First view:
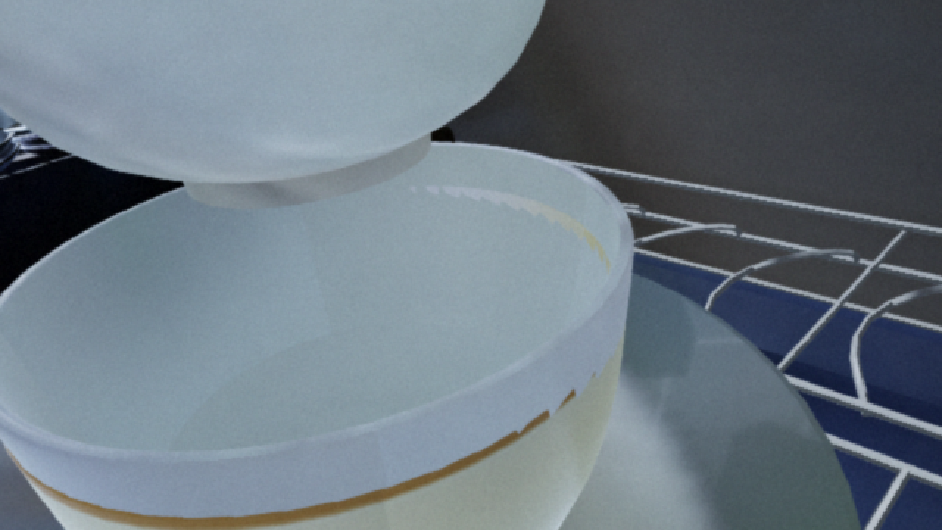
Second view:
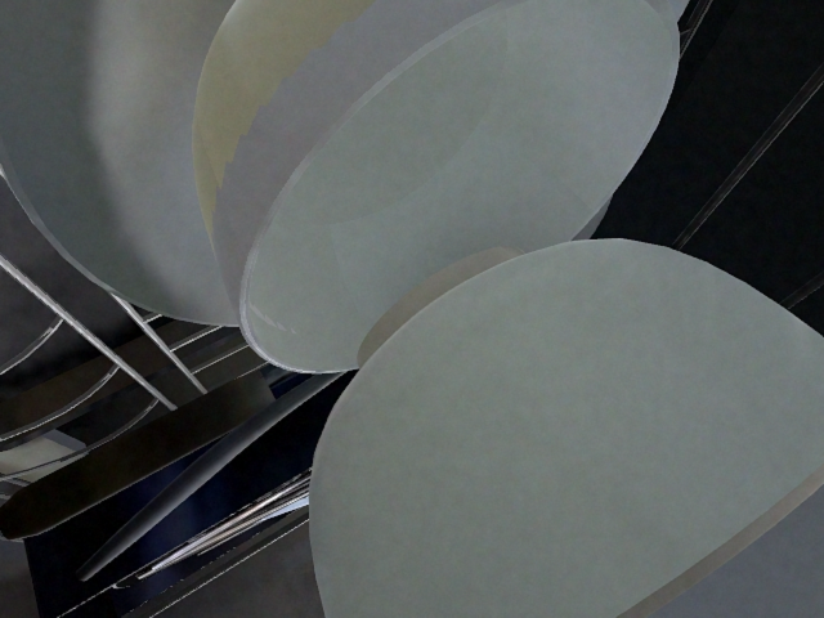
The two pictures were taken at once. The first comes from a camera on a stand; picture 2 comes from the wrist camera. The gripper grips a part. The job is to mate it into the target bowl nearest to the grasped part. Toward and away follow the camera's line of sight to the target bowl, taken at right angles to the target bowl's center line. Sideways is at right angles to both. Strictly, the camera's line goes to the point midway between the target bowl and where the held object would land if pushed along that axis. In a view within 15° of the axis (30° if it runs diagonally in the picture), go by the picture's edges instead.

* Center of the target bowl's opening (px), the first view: [317, 248]
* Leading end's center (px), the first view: [311, 160]
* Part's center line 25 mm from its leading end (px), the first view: [282, 34]
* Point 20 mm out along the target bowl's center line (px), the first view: [292, 144]
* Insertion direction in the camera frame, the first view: [0.13, 0.88, 0.45]
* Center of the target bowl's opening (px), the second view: [471, 224]
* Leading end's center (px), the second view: [444, 314]
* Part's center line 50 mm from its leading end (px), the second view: [570, 495]
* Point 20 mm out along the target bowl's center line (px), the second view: [522, 289]
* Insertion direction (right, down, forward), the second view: [-0.53, -0.77, 0.37]
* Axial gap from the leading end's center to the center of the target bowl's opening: 1.04 cm
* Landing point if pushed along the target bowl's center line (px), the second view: [421, 283]
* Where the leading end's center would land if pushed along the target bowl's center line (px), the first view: [322, 207]
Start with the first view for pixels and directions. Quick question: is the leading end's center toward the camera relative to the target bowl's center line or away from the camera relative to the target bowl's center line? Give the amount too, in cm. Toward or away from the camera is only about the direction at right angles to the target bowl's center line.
Away, 2.05 cm
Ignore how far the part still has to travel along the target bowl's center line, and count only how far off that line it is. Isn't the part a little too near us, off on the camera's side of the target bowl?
No
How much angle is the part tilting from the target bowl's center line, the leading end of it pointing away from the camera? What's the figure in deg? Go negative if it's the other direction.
0
